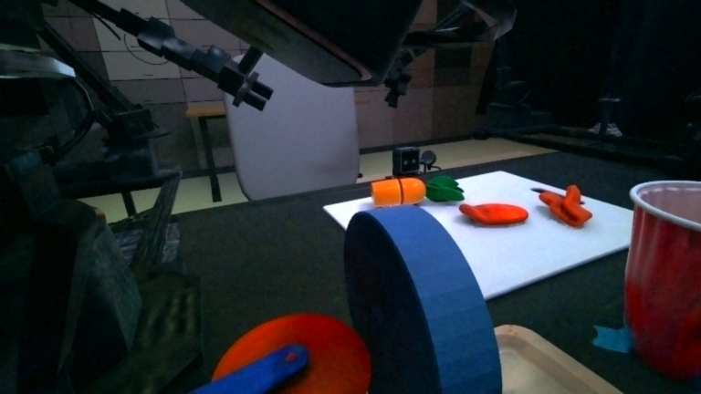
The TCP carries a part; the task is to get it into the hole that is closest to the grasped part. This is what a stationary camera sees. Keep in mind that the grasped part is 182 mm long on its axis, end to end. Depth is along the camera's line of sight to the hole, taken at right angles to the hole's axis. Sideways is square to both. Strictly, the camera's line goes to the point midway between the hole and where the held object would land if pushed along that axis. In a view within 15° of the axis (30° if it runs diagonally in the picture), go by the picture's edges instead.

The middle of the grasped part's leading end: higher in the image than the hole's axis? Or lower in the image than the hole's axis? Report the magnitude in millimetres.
lower, 4 mm

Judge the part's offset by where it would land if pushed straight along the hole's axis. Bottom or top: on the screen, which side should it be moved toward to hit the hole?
top

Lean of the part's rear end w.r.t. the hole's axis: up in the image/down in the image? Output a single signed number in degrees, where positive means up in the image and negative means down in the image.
-6

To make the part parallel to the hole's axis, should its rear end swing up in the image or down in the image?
up

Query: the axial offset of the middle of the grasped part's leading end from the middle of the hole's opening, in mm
3 mm

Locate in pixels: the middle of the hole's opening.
(377, 323)

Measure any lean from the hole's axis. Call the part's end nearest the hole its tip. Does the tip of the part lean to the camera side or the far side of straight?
It leans to the far side, by 4°.

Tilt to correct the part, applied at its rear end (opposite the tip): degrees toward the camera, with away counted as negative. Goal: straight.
-4°

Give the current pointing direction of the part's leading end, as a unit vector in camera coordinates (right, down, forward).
[0.90, -0.20, 0.39]

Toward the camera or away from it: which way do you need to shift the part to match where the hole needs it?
Toward

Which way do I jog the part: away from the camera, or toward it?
toward

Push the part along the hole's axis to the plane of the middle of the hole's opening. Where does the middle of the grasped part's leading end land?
(369, 338)

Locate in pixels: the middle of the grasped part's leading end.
(361, 340)
